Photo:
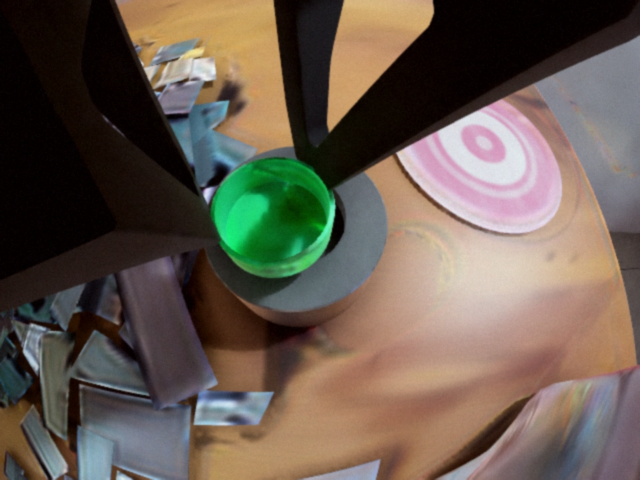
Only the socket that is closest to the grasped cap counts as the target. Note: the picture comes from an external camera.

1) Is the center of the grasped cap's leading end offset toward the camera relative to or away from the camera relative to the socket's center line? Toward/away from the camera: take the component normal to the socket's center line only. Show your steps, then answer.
Leading end at [276, 226], socket at [293, 216]
Gap along the axis ≈ 6.8 mm
Pushed straight in, it lands at [279, 236]
Its miss has a component of 16.9 px toward the camera
Scale that way ≈ 3.05 px/mm
Offset = 16.9 / 3.05 = 5.5 mm
So: toward
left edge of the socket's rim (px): [241, 228]
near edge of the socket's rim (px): [304, 265]
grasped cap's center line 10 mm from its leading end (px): [271, 207]
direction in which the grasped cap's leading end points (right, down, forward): [-0.02, 0.41, 0.91]
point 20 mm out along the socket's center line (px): [286, 176]
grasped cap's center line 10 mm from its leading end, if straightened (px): [270, 207]
